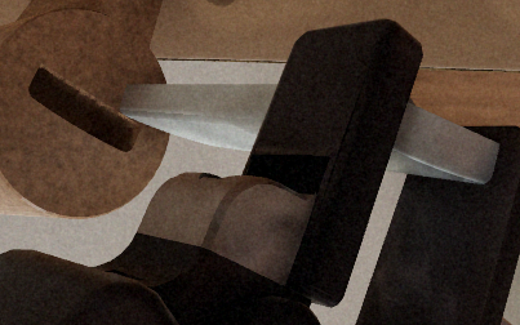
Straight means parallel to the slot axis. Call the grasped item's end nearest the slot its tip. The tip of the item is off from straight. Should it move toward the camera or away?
toward

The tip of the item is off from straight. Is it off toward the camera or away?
away

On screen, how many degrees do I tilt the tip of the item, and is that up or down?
4°, down

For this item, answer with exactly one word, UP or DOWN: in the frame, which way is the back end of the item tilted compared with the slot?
DOWN

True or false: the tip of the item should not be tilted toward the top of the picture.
True

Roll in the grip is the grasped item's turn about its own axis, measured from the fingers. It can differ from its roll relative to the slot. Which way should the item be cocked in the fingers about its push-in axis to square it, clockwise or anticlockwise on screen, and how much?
clockwise, 10°

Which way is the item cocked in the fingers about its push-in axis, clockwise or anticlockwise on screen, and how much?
anticlockwise, 10°

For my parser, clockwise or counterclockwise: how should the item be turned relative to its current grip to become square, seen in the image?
clockwise

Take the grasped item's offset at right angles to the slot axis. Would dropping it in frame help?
No

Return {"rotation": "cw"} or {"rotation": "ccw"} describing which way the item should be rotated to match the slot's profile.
{"rotation": "cw"}

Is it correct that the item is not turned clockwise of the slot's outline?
Yes

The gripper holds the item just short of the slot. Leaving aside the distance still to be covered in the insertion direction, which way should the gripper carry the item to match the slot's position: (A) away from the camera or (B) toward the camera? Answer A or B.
B

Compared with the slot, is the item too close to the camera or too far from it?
Too far

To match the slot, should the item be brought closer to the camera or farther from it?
Closer
